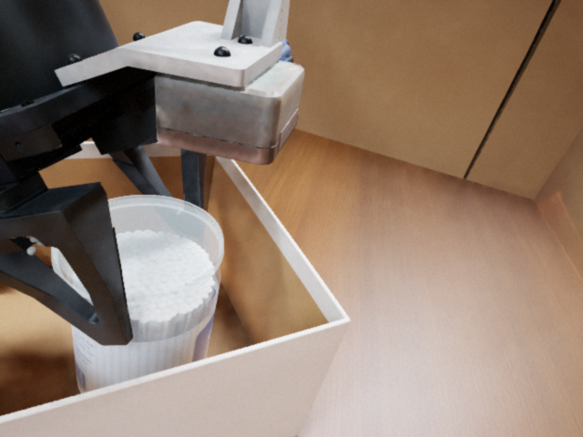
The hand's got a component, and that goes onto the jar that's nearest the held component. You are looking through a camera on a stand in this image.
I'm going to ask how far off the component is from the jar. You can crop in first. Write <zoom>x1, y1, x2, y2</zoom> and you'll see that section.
<zoom>0, 150, 250, 400</zoom>
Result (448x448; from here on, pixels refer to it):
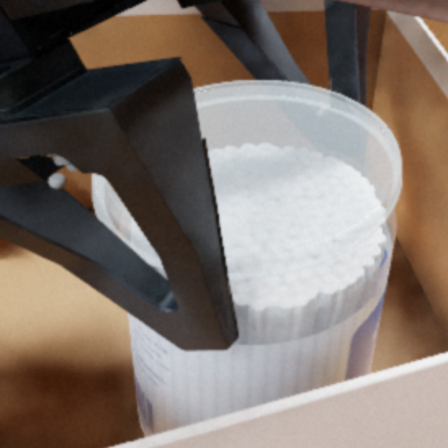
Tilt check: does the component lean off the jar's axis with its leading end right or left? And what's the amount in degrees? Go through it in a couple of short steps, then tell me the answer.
Leading end at (256, 173)
10 mm back along its center line: (255, 145)
If it were straight, that would be at (258, 145)
The difference has a component of 2.7 px left
At about 3.88 px/mm, that's 2.7 / 3.88 = 0.7 mm
Its top leans asin(0.7 / 10) = 4° that way, so its leading end points right
=> 4° right
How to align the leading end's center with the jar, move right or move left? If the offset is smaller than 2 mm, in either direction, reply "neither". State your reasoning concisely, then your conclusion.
Leading end at (256, 173), jar at (266, 215)
Gap along the axis ≈ 14.6 mm
Pushed straight on, it lands at (255, 212)
Its miss has a component of 11.2 px left
Scale that way ≈ 3.63 px/mm
Offset = 11.2 / 3.63 = 3.1 mm
=> Right
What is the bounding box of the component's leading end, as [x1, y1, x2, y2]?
[93, 95, 401, 280]
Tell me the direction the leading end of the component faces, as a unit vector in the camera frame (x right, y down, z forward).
[-0.15, 0.82, 0.56]
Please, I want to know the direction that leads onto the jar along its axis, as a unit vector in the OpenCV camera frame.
[-0.22, 0.81, 0.55]
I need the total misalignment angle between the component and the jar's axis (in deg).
4
